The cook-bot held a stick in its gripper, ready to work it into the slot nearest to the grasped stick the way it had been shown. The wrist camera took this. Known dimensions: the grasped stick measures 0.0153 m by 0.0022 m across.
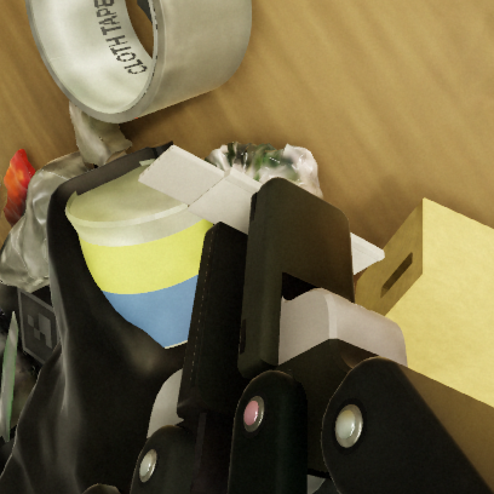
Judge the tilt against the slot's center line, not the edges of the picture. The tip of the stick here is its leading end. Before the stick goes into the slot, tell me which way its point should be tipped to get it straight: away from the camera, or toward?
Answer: Toward

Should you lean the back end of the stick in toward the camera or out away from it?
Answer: away

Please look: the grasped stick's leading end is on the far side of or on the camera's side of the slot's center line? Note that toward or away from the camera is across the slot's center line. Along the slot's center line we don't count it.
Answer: camera's side

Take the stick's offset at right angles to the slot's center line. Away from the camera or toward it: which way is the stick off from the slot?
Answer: toward

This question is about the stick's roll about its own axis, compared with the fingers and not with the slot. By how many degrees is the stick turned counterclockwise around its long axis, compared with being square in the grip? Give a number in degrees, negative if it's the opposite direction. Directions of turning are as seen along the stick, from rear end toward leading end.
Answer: +1
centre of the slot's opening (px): (396, 275)
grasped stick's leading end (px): (361, 267)
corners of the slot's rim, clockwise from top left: (412, 250), (412, 262), (380, 300), (381, 287)
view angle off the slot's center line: 70°

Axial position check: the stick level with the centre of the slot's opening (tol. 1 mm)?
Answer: no
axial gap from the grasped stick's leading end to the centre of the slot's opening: 14.6 mm
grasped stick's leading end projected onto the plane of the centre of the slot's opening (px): (416, 291)
